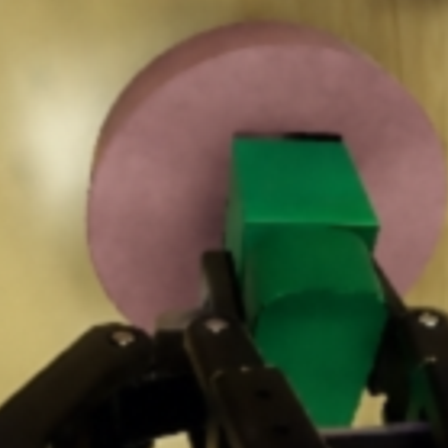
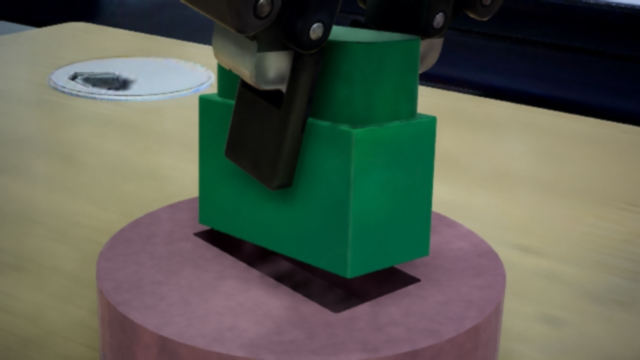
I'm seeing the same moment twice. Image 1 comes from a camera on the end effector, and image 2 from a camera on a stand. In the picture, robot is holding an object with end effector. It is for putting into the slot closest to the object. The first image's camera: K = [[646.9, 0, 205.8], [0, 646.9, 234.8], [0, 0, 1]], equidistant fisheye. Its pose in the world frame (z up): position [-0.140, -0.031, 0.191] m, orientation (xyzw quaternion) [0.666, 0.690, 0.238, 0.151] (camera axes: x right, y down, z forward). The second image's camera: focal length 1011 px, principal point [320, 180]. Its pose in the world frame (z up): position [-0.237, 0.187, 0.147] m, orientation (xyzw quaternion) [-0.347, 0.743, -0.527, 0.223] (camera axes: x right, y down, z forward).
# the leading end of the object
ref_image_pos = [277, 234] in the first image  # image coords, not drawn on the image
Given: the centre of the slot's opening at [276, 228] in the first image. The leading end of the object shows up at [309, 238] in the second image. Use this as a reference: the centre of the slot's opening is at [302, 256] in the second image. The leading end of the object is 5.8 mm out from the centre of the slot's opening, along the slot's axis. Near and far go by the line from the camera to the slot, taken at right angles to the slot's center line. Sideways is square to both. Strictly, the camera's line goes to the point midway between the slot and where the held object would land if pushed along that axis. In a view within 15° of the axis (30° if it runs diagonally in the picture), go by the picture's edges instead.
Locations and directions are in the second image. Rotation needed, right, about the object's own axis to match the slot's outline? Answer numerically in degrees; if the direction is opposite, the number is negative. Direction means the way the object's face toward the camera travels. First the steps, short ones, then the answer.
Across its leading end, its midline runs from [266, 248] to [348, 228]
Matched to the slot, that would run from [265, 248] to [349, 229]
So it's rolled about 2° right
=> -2
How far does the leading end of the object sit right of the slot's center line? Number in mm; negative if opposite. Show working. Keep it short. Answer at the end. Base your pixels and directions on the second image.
Leading end at [309, 238], slot at [302, 256]
Gap along the axis ≈ 5.8 mm
Pushed straight in, it lands at [308, 257]
Its miss has a component of 6.3 px right
Scale that way ≈ 3.54 px/mm
Offset = 6.3 / 3.54 = 1.8 mm
=> 1.8
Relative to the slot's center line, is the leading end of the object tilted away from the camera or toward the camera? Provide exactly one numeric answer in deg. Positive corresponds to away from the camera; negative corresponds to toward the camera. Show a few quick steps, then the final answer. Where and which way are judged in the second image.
Leading end at [309, 238]
30 mm back along its center line: [311, 133]
If it were straight, that would be at [312, 136]
The difference has a component of 3.7 px away from the camera
At about 1.12 px/mm, that's 3.7 / 1.12 = 3.3 mm
Its tail end leans asin(3.3 / 30) = 6° that way, so its leading end points toward the camera
=> -6
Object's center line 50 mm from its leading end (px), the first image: [302, 361]
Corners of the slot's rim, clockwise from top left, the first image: [233, 130], [343, 134], [310, 309], [216, 312]
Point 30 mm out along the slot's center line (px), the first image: [298, 288]
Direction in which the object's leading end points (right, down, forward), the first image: [-0.03, -0.60, 0.80]
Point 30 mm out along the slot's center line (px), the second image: [305, 155]
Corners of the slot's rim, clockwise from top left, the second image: [191, 233], [275, 209], [422, 280], [336, 314]
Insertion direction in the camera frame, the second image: [-0.03, 0.94, 0.34]
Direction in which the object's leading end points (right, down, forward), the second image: [-0.03, 0.97, 0.24]
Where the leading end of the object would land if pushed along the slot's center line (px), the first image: [273, 224]
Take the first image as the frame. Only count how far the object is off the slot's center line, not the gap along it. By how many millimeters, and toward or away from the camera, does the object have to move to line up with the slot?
1.9 mm away from the camera.
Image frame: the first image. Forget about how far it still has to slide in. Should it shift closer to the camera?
No
